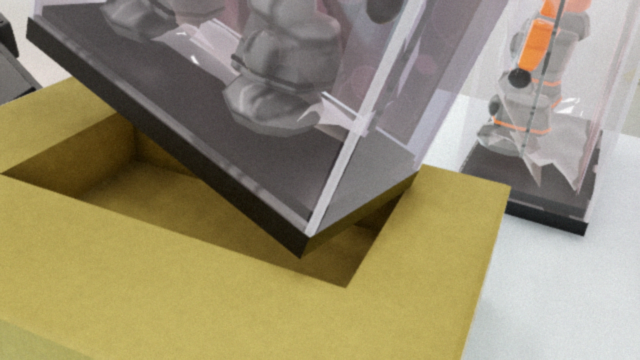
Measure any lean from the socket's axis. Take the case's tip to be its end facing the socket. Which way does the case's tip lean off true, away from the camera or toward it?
Away
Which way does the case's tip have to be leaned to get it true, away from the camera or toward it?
Toward
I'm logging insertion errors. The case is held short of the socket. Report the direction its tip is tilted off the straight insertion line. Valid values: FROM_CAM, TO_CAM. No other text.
FROM_CAM
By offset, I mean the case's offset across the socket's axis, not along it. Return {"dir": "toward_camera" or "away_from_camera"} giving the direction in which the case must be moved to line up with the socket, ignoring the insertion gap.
{"dir": "toward_camera"}
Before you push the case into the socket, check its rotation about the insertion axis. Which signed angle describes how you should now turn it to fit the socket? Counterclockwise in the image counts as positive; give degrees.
+13°
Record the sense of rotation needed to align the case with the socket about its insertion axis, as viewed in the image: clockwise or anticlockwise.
anticlockwise
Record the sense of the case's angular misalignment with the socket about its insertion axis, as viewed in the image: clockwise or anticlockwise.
clockwise
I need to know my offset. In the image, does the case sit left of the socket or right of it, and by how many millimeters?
Right of it, 2.2 mm
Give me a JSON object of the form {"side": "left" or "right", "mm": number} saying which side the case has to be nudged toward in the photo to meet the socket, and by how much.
{"side": "left", "mm": 2.2}
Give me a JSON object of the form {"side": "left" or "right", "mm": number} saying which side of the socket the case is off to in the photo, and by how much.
{"side": "right", "mm": 2.2}
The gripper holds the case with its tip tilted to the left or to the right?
The tip is tilted to the left.
